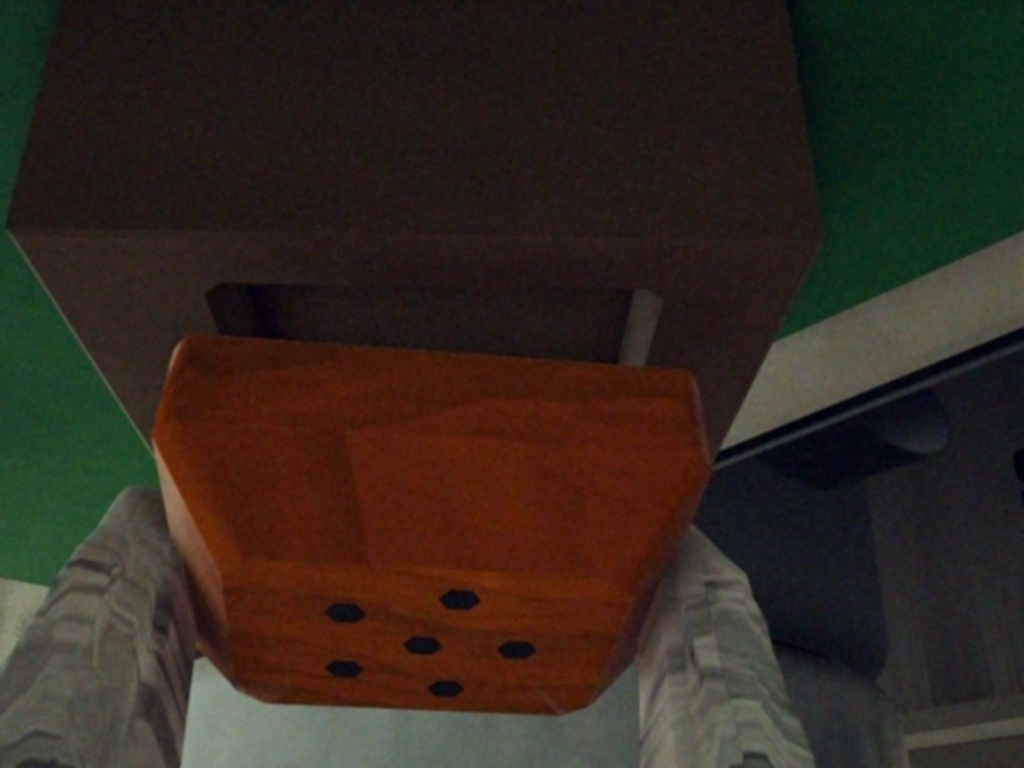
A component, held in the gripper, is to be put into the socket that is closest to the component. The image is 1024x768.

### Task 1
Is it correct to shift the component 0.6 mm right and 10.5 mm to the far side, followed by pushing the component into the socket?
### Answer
Not yet. Tilt the component's back end 15° to the far side, pivoting on its leading end. Turn it 5° counterclockwise, as seen from its back end. Then make that move, and push it straight in.
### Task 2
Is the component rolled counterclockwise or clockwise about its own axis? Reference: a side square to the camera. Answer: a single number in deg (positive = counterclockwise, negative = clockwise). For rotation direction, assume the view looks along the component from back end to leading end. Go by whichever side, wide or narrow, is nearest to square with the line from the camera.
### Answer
-2
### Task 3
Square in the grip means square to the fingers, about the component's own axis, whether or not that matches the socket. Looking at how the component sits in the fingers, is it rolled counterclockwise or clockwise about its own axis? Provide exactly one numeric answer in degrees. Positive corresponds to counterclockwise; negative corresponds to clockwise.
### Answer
-1
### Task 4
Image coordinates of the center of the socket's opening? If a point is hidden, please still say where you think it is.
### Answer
[439, 374]
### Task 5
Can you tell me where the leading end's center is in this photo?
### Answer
[430, 466]
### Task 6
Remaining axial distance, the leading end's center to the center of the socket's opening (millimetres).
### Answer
15.4 mm
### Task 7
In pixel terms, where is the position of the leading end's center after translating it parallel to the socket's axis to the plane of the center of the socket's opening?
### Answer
[435, 326]
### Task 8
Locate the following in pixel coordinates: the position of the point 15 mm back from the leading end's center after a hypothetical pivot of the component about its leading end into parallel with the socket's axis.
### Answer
[425, 622]
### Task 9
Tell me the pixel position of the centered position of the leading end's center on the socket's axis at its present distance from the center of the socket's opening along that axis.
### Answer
[435, 505]
